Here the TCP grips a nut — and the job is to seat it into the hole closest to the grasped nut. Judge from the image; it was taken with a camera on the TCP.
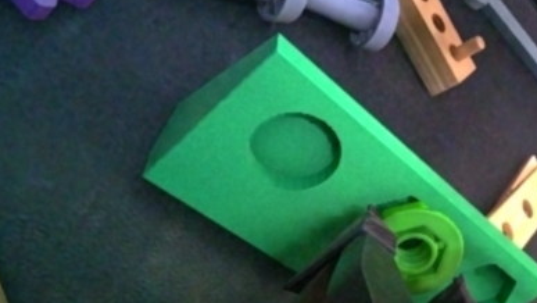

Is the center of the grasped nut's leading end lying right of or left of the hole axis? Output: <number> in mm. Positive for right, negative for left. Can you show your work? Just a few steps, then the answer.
Leading end at [408, 233], hole at [398, 231]
Gap along the axis ≈ 2.1 mm
Pushed straight in, it lands at [407, 230]
Its miss has a component of 9.4 px right
Scale that way ≈ 2.83 px/mm
Offset = 9.4 / 2.83 = 3.3 mm
=> 3.3
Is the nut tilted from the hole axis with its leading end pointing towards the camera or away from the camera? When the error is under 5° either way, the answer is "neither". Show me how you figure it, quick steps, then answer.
Leading end at [408, 233]
10 mm back along its center line: [411, 250]
If it were straight, that would be at [412, 253]
The difference has a component of 3.0 px towards the camera
At about 2.18 px/mm, that's 3.0 / 2.18 = 1.4 mm
Its rear end leans asin(1.4 / 10) = 8° that way, so its leading end points away from the camera
=> away
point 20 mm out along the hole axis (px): [406, 272]
